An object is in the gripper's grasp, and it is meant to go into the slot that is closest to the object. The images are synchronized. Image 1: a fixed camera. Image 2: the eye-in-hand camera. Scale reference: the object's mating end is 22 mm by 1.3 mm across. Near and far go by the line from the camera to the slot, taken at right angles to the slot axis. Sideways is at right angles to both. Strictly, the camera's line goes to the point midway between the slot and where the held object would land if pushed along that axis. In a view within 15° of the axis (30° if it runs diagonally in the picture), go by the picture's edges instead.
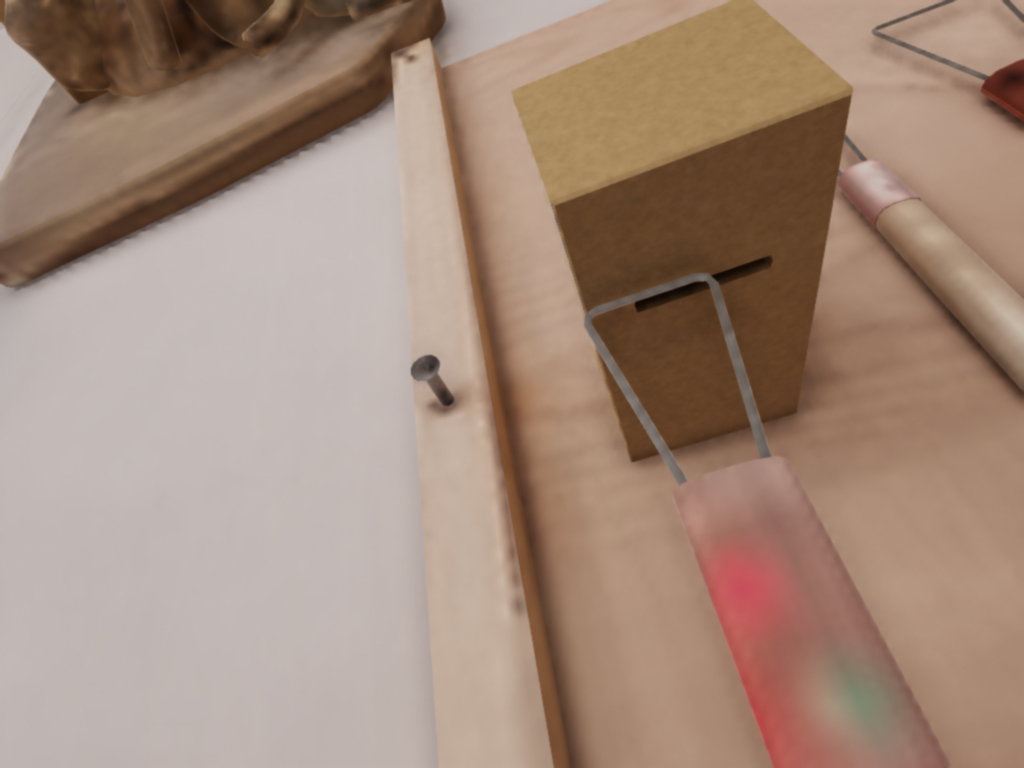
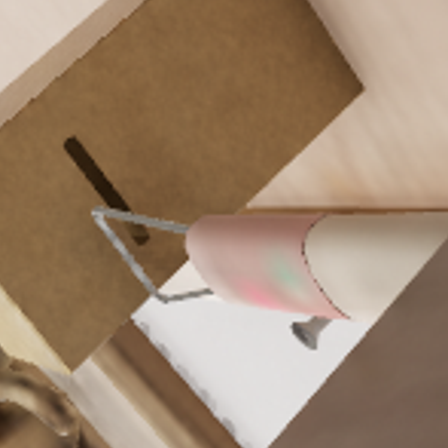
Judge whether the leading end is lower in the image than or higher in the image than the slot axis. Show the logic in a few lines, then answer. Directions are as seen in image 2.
Leading end at [124, 255], slot at [107, 192]
Gap along the axis ≈ 1.9 mm
Pushed straight in, it lands at [120, 255]
Its miss has a component of 62.6 px down in the image
Scale that way ≈ 5.64 px/mm
Offset = 62.6 / 5.64 = 11.1 mm
Answer: lower

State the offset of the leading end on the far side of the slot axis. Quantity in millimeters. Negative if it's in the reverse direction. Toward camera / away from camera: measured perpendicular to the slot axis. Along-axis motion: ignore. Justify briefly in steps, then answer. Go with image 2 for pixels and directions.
Image 2: leading end at [124, 255], slot at [107, 192]
Image 1: leading end at [643, 291], slot at [702, 284]
Let g be the gap along the axis, d the offset away from image 2's camera, and s the offset downward in image 2
s ≈ 11.1 mm
In image 2 it looks 2.6 mm out along the axis: 0.4 g + 0.91 d - 0.06 s = 2.6
In image 1 it looks -3.6 mm out along the axis: 0.76 g + 0.35 d - 0.54 s = -3.6
Solving: g = 1.9 mm, d = 2.8 mm
Answer: 2.8

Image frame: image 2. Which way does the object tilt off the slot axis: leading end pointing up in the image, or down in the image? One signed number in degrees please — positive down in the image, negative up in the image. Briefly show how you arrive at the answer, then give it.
Leading end at [124, 255]
50 mm back along its center line: [274, 263]
If it were straight, that would be at [271, 266]
The difference has a component of 2.8 px up in the image
At about 7.17 px/mm, that's 2.8 / 7.17 = 0.4 mm
Its rear end leans asin(0.4 / 50) = 0° that way
Answer: 0

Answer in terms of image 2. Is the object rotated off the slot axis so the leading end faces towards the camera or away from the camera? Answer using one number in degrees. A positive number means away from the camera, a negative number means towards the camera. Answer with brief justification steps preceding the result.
Leading end at [124, 255]
50 mm back along its center line: [274, 263]
If it were straight, that would be at [271, 266]
The difference has a component of 2.9 px away from the camera
At about 6.13 px/mm, that's 2.9 / 6.13 = 0.5 mm
Its rear end leans asin(0.5 / 50) = 1° that way, so its leading end points towards the camera
Answer: -1
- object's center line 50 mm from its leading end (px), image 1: [781, 600]
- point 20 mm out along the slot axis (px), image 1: [751, 374]
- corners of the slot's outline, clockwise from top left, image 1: [633, 302], [773, 254], [772, 267], [635, 313]
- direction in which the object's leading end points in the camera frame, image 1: [-0.17, -0.78, 0.60]
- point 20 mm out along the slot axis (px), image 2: [156, 190]
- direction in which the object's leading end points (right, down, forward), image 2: [-0.41, -0.07, 0.91]
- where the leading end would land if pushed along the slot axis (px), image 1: [640, 283]
